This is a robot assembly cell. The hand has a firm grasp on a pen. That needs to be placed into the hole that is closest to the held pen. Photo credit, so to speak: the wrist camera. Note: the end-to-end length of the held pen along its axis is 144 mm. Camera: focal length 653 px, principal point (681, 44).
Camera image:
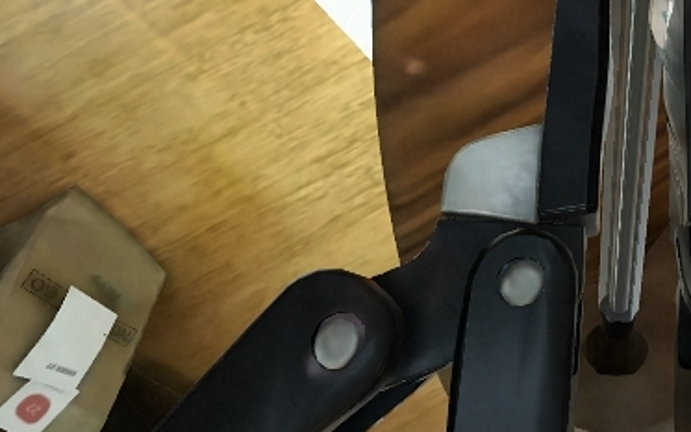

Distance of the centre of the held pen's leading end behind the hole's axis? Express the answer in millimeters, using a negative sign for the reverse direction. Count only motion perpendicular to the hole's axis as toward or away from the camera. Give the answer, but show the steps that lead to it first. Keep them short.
Leading end at (616, 330), hole at (615, 348)
Gap along the axis ≈ 1.1 mm
Pushed straight in, it lands at (616, 333)
Its miss has a component of 15.0 px away from the viewer
Scale that way ≈ 3.75 px/mm
Offset = 15.0 / 3.75 = 4.0 mm
Answer: 4.0
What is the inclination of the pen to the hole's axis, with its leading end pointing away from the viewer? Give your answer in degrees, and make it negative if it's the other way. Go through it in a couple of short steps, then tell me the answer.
Leading end at (616, 330)
50 mm back along its center line: (628, 173)
If it were straight, that would be at (628, 153)
The difference has a component of 18.9 px toward the viewer
At about 3.18 px/mm, that's 18.9 / 3.18 = 5.9 mm
Its tail end leans asin(5.9 / 50) = 7° that way, so its leading end points away from the viewer
Answer: 7
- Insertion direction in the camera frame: [-0.09, 0.89, 0.44]
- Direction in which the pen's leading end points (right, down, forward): [-0.10, 0.83, 0.55]
